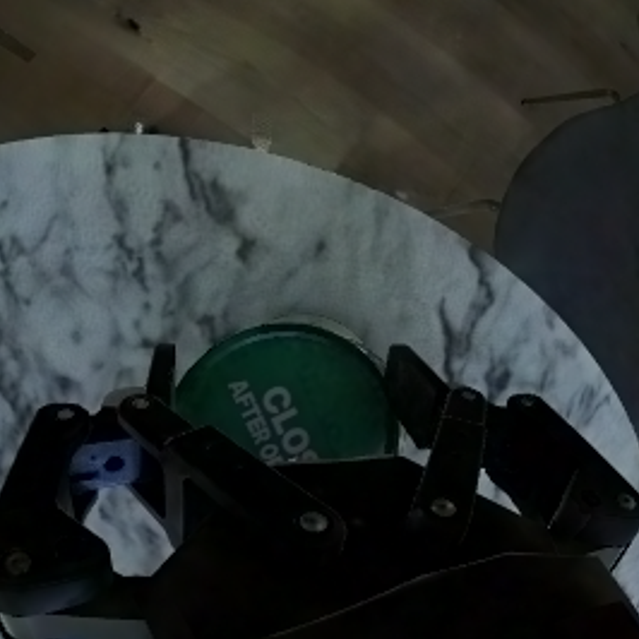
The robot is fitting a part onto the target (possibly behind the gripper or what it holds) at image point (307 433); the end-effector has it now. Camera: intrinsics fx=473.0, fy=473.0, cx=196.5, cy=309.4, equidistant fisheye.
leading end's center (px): (281, 443)
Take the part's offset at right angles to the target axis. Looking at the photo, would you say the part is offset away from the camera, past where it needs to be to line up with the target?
No
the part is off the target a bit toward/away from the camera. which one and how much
toward, 5.8 mm
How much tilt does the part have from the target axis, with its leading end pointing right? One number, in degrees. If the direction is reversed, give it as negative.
-12
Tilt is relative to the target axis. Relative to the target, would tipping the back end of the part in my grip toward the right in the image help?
No
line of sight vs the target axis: 22°
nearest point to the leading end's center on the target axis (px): (310, 456)
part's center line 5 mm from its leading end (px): (284, 446)
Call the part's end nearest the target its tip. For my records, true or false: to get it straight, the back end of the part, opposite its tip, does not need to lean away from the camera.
False
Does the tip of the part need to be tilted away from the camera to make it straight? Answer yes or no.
no
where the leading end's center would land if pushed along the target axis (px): (282, 422)
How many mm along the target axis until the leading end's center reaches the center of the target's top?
Unclear at this size: roughly 7 to 28 mm. A closer look would settle it.
